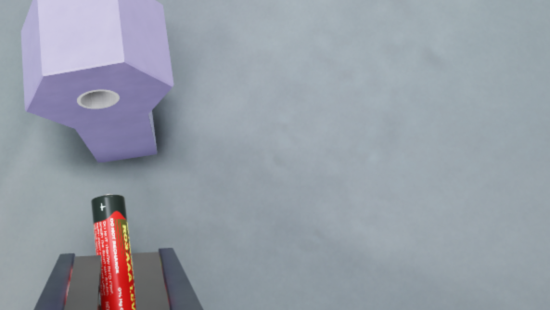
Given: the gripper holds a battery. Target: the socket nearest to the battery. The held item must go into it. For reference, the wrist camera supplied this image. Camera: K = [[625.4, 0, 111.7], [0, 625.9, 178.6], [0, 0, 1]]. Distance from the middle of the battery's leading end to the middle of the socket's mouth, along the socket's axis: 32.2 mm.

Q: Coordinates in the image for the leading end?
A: (107, 195)

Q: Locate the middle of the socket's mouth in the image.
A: (98, 99)

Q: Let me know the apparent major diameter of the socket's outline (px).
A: 36

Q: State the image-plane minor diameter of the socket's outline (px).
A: 16

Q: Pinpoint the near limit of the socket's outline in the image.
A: (97, 91)

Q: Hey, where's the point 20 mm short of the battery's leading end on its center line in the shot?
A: (114, 260)

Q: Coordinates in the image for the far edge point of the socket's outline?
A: (98, 107)

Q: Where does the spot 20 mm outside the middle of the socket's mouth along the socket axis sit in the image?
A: (103, 157)

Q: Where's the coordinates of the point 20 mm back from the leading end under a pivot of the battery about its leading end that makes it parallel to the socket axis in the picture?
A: (113, 260)

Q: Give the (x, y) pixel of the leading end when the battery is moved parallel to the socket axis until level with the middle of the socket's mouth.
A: (98, 98)

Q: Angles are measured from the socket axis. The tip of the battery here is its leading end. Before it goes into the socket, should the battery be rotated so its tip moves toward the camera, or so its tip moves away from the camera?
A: It should be rotated so its tip moves away from the camera.

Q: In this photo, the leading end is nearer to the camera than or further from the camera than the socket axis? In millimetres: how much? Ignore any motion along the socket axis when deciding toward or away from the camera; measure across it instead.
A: 0.4 mm nearer

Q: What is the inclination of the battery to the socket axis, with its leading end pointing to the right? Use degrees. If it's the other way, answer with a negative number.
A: -1
